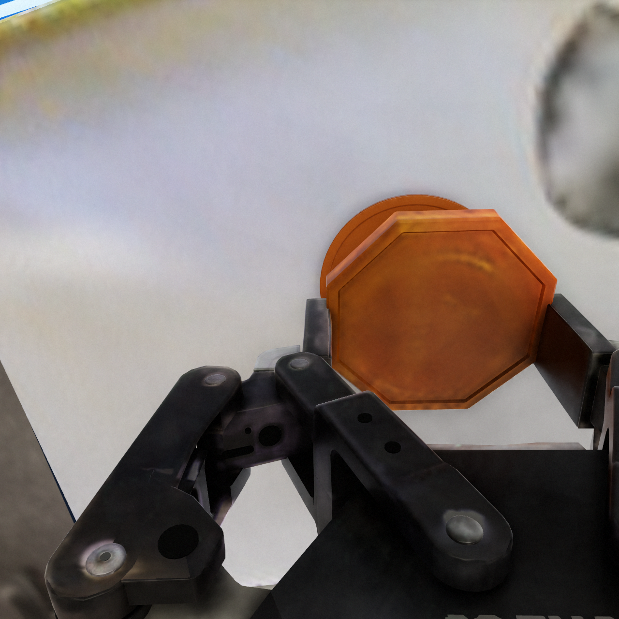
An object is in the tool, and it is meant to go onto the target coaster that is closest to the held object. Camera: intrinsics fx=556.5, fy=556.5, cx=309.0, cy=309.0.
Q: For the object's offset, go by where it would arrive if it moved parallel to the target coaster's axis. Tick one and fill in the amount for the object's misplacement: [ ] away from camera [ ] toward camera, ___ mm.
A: Toward camera, 3.1 mm

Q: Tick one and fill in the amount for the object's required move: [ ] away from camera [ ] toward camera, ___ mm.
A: Away from camera, 3.1 mm

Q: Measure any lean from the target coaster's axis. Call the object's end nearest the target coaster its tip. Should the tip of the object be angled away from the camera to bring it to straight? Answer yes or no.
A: yes

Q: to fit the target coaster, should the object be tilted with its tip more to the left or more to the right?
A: right

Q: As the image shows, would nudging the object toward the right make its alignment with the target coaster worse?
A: Yes

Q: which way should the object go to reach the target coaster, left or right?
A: left
